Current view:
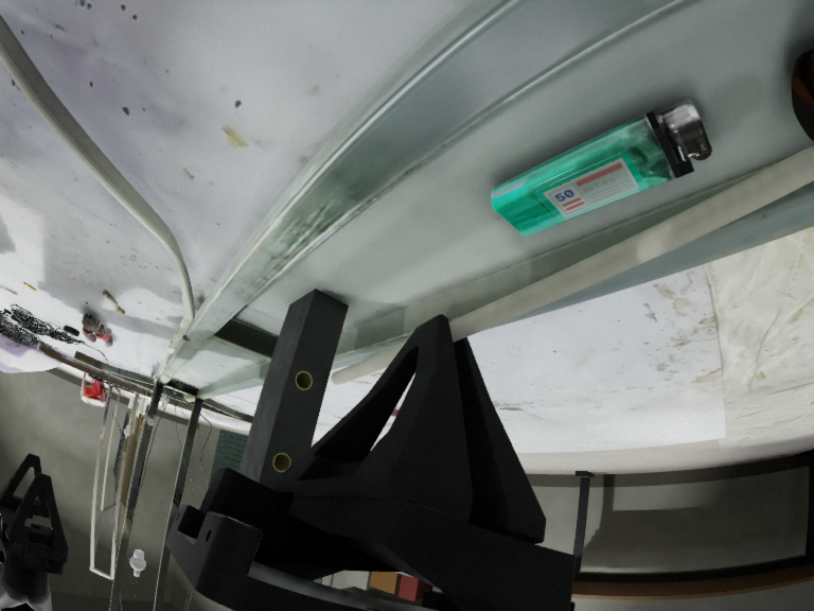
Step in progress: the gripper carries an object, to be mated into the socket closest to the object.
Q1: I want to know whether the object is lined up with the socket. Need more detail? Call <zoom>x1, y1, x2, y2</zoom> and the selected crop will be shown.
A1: <zoom>270, 330, 380, 440</zoom>
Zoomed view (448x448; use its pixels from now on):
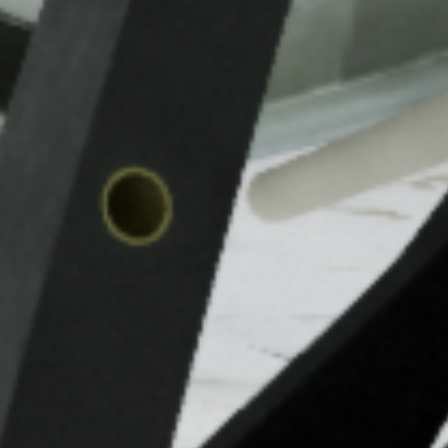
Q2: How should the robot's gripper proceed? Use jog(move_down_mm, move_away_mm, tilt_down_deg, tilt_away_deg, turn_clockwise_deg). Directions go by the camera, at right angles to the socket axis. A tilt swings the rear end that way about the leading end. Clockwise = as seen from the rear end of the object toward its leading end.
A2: jog(-2.2, -5.0, 6, 2, 0)
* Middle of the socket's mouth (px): (136, 205)
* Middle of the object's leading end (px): (268, 198)
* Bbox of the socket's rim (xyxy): [107, 173, 166, 238]
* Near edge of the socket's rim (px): (107, 210)
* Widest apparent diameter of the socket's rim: 67 px
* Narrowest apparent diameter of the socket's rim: 58 px
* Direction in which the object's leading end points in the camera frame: [-0.60, 0.33, 0.73]
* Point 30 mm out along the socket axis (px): (234, 187)
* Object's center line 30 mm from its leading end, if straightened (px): (397, 174)
